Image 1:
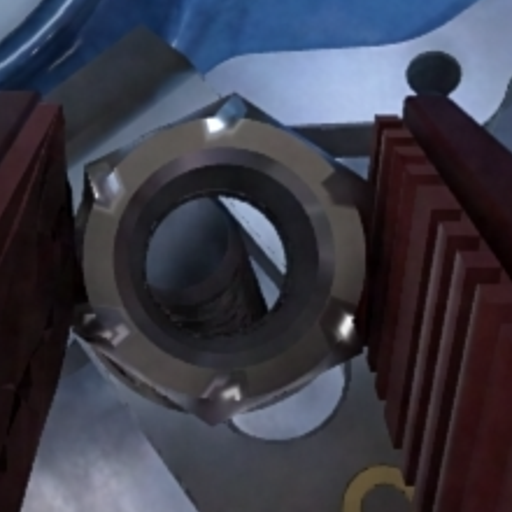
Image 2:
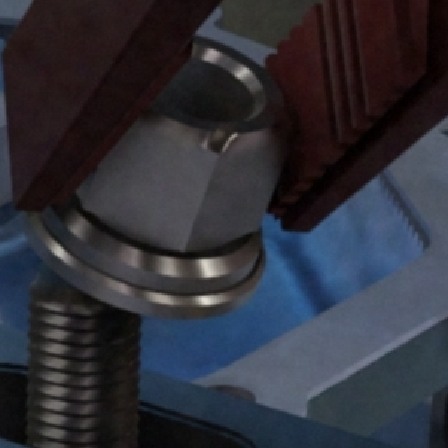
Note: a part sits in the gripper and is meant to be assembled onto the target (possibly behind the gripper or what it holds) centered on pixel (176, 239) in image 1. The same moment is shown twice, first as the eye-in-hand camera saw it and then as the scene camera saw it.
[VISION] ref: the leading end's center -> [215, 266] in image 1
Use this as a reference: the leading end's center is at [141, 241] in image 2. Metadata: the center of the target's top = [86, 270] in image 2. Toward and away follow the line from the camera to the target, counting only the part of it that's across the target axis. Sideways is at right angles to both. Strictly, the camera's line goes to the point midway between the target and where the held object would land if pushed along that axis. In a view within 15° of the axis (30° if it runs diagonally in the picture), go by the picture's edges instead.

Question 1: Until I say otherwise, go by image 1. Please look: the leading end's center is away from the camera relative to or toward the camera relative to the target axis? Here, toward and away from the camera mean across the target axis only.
Toward

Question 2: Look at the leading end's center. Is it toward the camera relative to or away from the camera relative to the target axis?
Toward

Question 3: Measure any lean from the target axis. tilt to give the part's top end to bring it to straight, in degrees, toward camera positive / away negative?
-19°

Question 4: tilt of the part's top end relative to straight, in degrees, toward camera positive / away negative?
+19°
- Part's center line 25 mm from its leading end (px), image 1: [224, 257]
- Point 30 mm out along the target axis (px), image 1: [105, 122]
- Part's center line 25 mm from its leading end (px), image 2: [198, 80]
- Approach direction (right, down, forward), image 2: [-0.06, 0.92, 0.38]
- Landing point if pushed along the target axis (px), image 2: [140, 281]
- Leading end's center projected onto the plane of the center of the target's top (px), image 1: [223, 280]

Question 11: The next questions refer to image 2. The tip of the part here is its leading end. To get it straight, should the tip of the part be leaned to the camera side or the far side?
Lean it 12° to the camera side.

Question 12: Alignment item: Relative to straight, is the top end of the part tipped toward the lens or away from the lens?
The top end is tipped 12° toward the lens.
